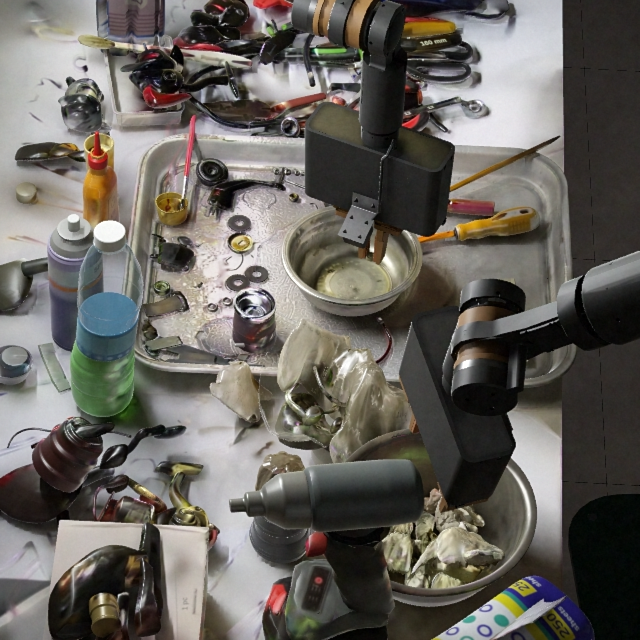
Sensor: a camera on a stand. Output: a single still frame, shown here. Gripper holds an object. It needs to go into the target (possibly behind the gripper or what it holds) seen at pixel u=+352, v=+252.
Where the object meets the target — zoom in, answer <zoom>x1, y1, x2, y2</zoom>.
<zoom>210, 110, 520, 420</zoom>
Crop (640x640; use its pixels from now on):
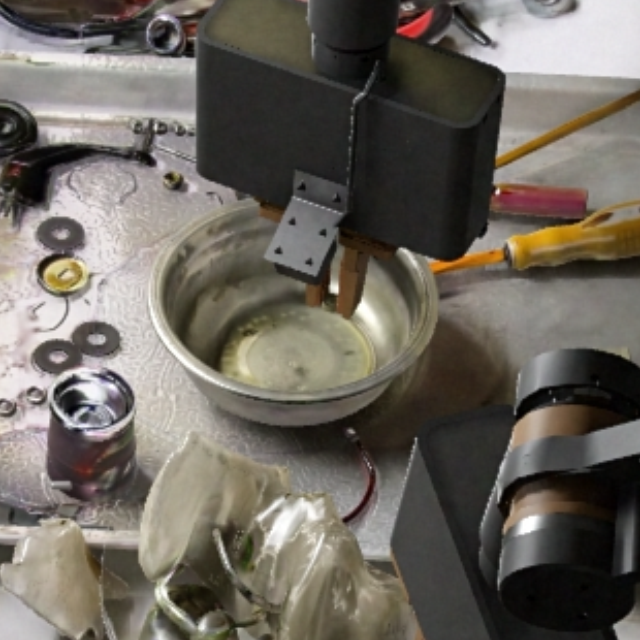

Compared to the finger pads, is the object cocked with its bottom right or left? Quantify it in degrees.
Unclear from this view: somewhere between 38 degrees left and 24 degrees right. A closer look or another angle would help.

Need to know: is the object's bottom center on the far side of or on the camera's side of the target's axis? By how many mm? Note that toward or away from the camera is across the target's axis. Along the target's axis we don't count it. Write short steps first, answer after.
Bottom at (332, 305), target at (293, 294)
Gap along the axis ≈ 3.0 mm
Pushed straight in, it lands at (331, 310)
Its miss has a component of 12.7 px towards the camera
Scale that way ≈ 1.45 px/mm
Offset = 12.7 / 1.45 = 8.8 mm
=> Camera's side, 8.8 mm

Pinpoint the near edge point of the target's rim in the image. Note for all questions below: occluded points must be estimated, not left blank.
(285, 391)
